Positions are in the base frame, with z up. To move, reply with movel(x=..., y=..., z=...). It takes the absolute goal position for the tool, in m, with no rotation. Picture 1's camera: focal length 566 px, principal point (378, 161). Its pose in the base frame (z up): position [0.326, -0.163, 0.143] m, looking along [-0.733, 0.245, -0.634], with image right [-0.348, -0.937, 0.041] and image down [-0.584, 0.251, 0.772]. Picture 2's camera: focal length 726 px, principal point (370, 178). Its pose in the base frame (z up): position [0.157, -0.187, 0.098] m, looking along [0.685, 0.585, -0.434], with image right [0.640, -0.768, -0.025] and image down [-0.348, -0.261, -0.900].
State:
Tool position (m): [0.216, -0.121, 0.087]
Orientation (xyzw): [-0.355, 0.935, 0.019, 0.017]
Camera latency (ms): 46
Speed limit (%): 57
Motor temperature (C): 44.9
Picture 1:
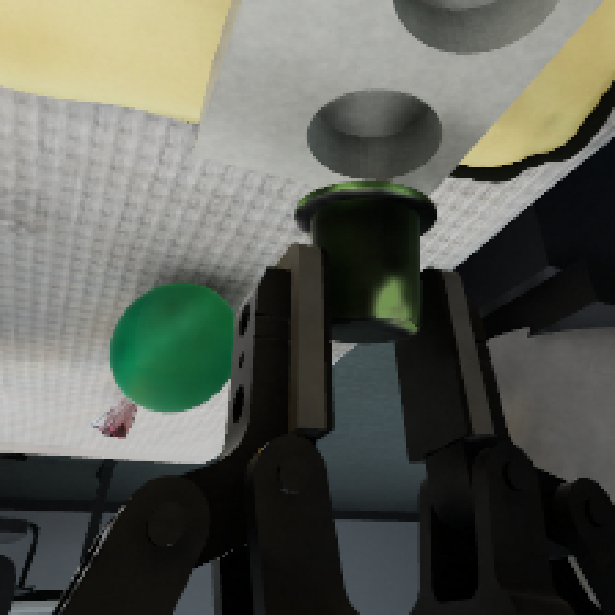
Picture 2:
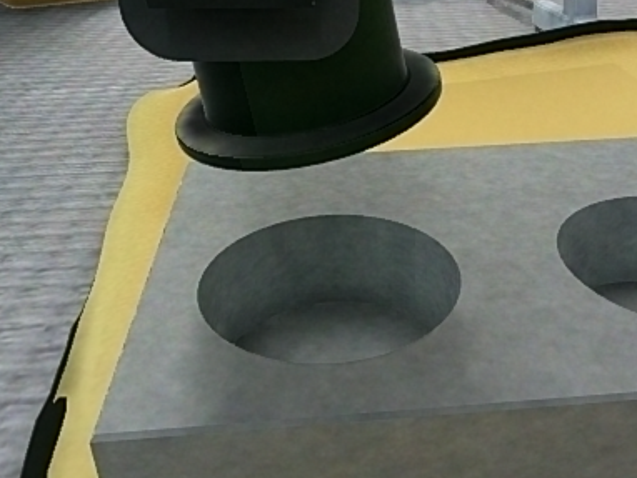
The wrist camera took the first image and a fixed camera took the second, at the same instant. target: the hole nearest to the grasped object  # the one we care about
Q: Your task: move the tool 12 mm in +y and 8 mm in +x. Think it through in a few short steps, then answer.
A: Now at [0.216, -0.121, 0.087]
Move by [0.008, 0.012, 0.000]
x: 0.216 + 0.008 = 0.224
y: -0.121 + 0.012 = -0.109
z: 0.087 + 0.000 = 0.087
So: movel(x=0.224, y=-0.109, z=0.087)
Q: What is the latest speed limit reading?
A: 57%
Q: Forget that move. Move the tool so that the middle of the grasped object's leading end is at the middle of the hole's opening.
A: movel(x=0.215, y=-0.124, z=0.063)
